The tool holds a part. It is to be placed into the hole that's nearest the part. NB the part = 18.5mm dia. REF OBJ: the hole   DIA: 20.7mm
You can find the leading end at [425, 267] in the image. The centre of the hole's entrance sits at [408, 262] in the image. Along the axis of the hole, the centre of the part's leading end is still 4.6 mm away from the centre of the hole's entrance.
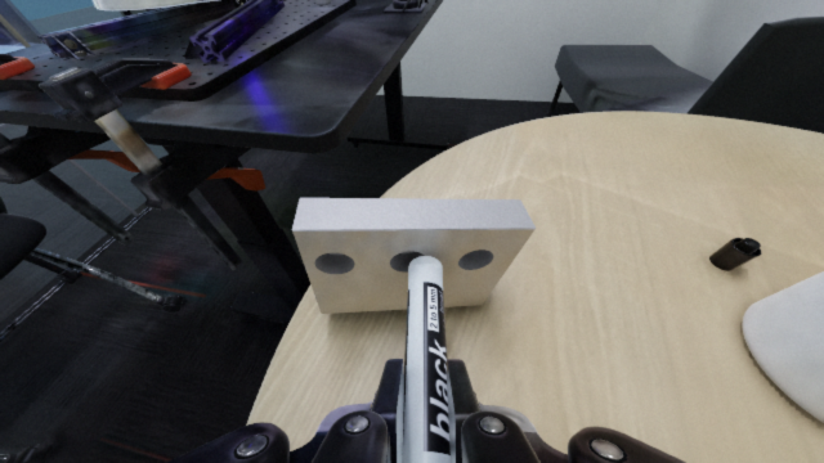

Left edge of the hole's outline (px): [390, 264]
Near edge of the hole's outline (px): [406, 251]
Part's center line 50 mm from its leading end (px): [425, 357]
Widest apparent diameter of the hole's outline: 37 px
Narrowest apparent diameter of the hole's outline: 20 px
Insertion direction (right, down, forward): [-0.11, -0.76, 0.64]
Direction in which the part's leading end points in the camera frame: [0.04, -0.63, 0.78]
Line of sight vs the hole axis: 56.5°
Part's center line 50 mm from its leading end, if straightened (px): [441, 365]
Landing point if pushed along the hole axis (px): [424, 260]
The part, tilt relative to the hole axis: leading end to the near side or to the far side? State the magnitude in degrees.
Far side, 11.7°
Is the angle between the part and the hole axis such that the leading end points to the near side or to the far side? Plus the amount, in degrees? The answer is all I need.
Far side, 11.7°
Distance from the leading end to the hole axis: 9.0 mm
